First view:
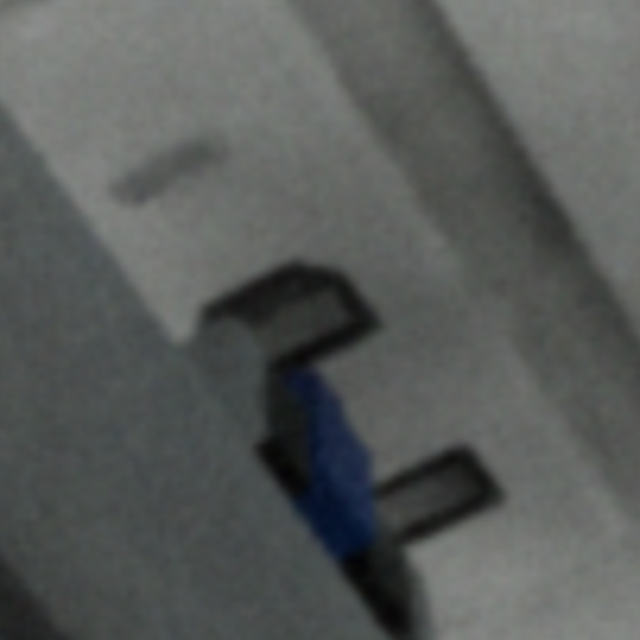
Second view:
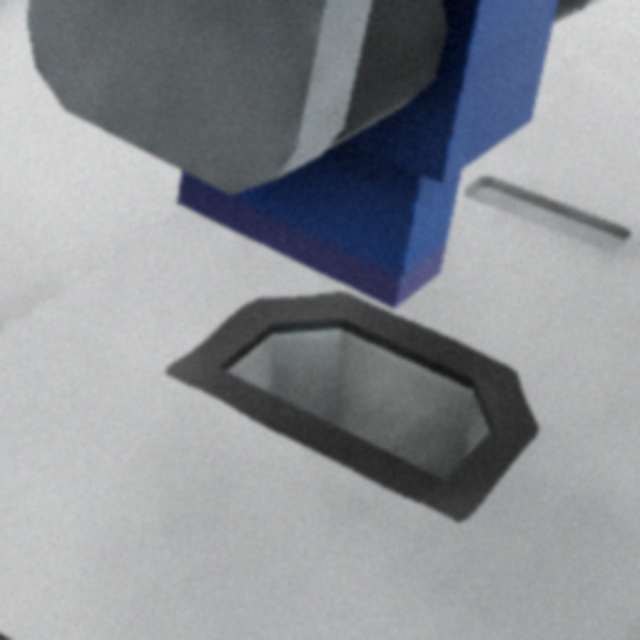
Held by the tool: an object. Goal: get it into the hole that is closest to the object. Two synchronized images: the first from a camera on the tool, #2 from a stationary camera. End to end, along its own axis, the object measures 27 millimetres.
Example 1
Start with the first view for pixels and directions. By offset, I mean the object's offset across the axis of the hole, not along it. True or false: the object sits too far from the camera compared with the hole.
True
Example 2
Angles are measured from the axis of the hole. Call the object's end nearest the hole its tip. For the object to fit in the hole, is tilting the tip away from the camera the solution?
No
